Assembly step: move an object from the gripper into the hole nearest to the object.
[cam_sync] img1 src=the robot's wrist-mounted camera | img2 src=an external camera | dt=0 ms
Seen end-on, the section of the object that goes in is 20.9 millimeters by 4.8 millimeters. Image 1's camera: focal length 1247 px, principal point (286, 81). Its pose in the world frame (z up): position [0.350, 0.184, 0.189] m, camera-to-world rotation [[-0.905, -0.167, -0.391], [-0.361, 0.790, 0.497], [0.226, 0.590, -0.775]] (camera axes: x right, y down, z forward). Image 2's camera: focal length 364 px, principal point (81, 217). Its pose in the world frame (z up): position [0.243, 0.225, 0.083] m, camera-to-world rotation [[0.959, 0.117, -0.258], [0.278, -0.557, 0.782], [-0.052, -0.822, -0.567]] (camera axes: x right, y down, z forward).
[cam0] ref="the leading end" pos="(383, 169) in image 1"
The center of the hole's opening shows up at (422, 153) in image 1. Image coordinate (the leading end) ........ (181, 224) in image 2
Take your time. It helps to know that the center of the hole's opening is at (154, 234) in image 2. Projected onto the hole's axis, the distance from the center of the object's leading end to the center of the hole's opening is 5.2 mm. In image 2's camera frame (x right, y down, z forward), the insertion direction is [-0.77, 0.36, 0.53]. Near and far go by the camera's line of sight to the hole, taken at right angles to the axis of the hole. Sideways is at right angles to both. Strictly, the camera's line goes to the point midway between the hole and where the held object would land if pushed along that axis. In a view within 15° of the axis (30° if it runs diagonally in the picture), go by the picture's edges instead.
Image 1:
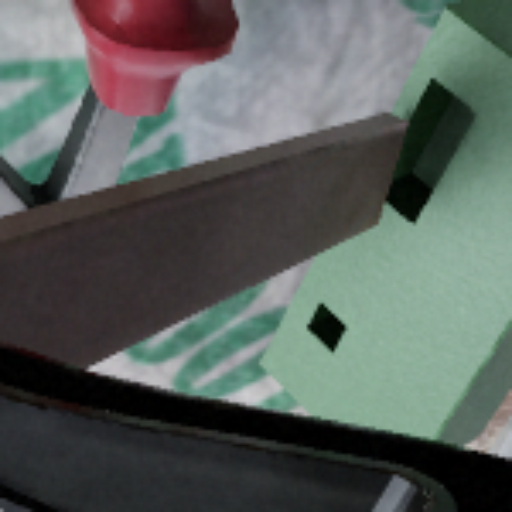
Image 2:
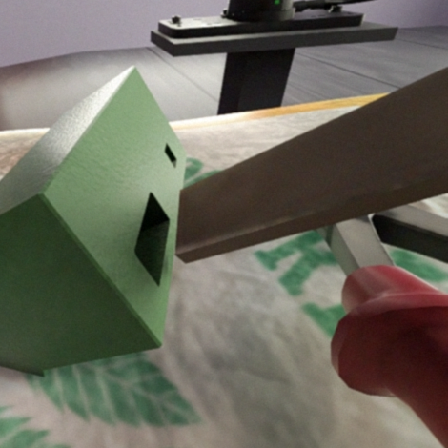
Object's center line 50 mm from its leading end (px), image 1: (239, 226)
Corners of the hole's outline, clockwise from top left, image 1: (431, 77), (477, 113), (413, 226), (371, 189)
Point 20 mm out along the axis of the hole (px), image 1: (357, 180)
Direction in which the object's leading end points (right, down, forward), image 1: [0.49, -0.10, 0.87]
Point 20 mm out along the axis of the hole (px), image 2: (235, 203)
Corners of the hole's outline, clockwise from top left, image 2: (150, 189), (170, 219), (159, 287), (133, 252)
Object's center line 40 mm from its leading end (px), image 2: (371, 153)
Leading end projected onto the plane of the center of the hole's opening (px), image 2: (162, 231)
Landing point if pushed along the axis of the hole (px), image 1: (399, 162)

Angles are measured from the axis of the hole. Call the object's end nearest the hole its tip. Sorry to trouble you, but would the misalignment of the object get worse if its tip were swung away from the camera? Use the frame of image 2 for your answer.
Yes

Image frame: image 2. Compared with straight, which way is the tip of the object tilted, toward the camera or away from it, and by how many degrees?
Away from the camera, 11°

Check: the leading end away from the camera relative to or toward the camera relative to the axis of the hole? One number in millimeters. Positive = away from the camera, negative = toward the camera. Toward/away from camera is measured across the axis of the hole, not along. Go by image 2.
6

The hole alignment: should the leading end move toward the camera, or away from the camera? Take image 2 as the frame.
Toward

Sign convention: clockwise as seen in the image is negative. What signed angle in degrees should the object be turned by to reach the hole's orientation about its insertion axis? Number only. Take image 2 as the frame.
-15
